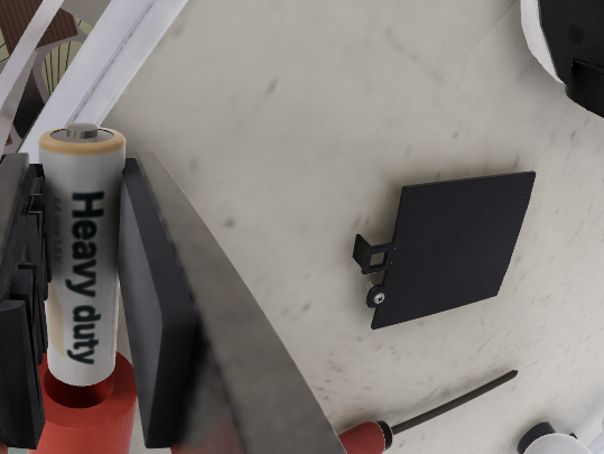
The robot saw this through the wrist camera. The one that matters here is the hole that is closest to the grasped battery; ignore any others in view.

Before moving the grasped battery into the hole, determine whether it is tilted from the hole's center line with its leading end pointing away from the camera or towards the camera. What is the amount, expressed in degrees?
4° towards
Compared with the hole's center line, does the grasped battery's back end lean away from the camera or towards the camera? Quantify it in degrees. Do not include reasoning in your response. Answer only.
4° away
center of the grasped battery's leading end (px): (81, 365)
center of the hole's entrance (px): (78, 380)
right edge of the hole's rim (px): (114, 381)
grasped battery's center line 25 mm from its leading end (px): (81, 262)
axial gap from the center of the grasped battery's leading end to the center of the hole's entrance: 5 mm
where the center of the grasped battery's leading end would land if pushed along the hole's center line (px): (81, 381)
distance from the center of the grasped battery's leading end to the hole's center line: 1 mm
